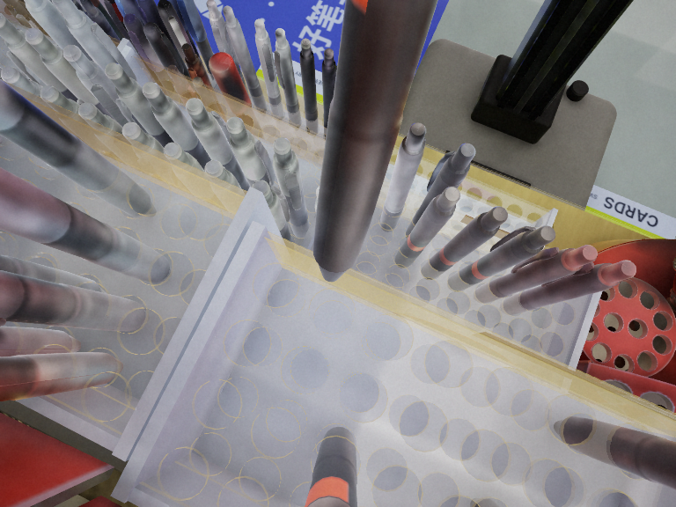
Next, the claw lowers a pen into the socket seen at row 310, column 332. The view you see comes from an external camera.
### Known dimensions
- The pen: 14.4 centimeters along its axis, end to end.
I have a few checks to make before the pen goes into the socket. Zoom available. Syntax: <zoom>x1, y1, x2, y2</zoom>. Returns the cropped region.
<zoom>270, 190, 450, 370</zoom>
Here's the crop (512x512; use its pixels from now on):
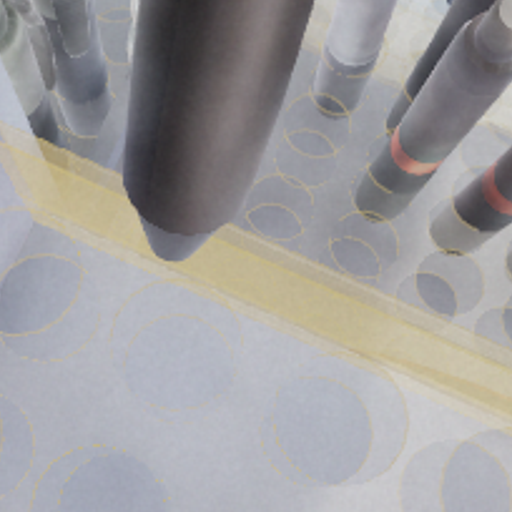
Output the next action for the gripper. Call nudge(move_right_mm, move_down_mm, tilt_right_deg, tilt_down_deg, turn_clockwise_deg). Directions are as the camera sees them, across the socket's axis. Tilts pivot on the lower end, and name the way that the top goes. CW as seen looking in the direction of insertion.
nudge(0.4, 6.5, -5, 13, 0)
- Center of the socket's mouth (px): [176, 342]
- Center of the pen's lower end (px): [171, 245]
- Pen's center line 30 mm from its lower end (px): [211, 65]
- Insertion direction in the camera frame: [-0.01, 0.24, 0.97]
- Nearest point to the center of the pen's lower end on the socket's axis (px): [175, 320]
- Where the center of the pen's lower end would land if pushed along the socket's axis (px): [172, 276]
